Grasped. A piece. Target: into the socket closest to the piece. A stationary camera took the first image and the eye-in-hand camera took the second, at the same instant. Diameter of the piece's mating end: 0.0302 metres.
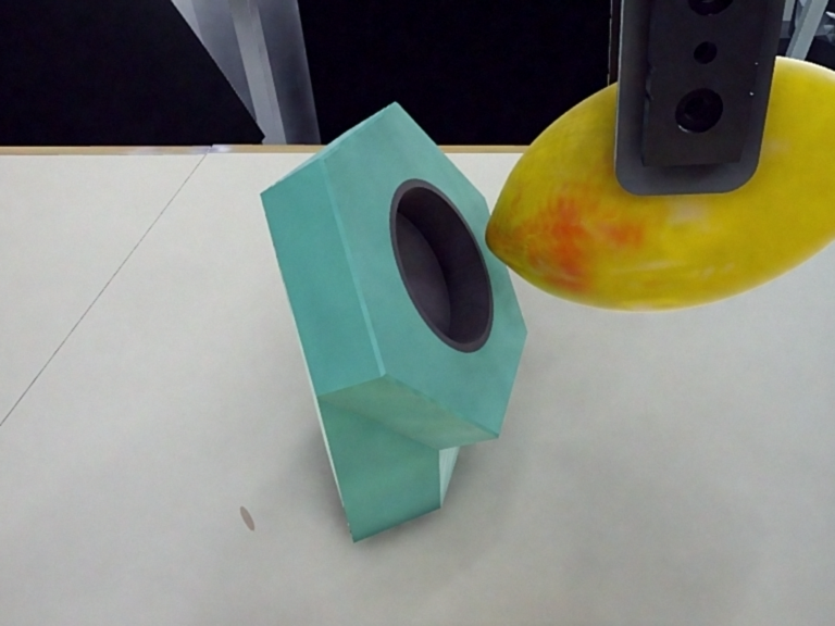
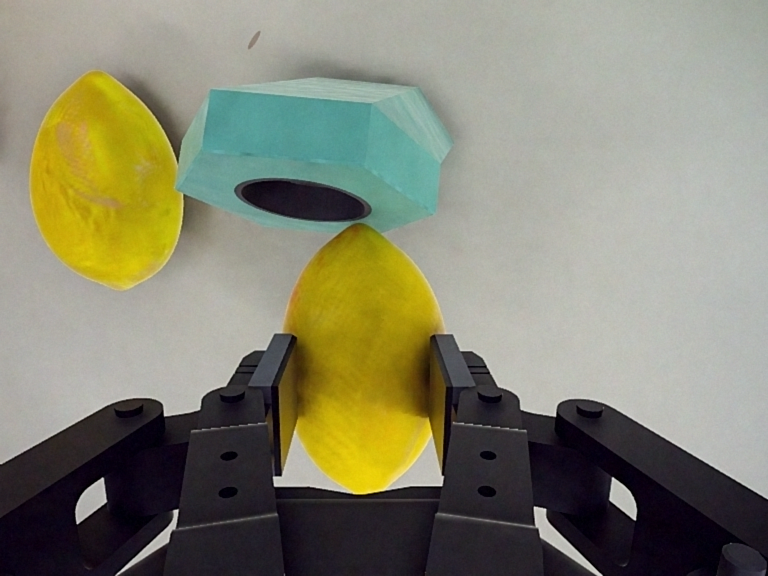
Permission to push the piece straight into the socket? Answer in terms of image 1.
Not yet. Tilt the piece's back end 7 degrees up in the image and 11 degrees towards the camera, pivoting on its leading end. Shift the piece 17 mm towards the camera. Then push it straight in.
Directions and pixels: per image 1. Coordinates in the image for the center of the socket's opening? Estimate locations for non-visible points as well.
[447, 264]
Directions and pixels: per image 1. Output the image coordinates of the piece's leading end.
[485, 242]
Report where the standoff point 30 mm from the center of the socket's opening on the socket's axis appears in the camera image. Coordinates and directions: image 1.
[580, 210]
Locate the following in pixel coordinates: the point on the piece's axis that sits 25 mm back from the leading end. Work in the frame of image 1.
[593, 213]
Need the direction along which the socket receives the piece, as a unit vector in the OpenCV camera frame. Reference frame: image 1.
[-0.80, 0.29, 0.52]
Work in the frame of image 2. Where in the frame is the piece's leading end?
[358, 222]
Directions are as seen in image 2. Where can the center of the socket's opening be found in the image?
[304, 202]
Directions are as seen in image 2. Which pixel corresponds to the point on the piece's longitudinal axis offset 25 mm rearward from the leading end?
[361, 307]
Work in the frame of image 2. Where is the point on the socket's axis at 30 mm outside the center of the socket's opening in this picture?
[291, 304]
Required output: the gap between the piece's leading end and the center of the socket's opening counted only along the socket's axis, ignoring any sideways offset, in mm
3
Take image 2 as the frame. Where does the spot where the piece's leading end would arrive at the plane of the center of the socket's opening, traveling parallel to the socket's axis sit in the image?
[359, 212]
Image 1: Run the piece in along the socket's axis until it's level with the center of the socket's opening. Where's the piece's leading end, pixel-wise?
[473, 246]
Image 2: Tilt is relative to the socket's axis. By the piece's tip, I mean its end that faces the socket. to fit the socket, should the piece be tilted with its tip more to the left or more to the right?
right
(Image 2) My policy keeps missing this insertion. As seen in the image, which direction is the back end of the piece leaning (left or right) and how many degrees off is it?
Right, 9 degrees
